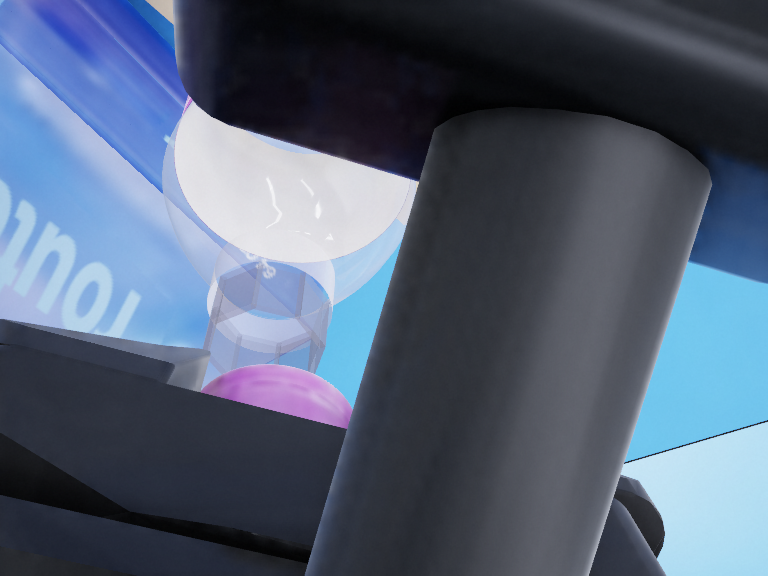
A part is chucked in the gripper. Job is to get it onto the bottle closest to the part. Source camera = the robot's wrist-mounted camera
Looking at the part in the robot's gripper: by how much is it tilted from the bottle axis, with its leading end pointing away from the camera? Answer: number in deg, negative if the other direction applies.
5

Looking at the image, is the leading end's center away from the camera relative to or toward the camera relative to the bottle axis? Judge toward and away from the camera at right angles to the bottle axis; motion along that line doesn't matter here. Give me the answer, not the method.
toward

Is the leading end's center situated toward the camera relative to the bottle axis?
yes

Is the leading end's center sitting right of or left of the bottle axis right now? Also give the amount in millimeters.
right, 4.0 mm
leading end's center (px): (273, 425)
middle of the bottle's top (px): (263, 349)
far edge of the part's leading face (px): (264, 481)
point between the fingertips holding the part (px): (278, 404)
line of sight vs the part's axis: 45°

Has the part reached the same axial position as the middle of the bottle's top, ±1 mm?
no
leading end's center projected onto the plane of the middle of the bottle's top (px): (284, 344)
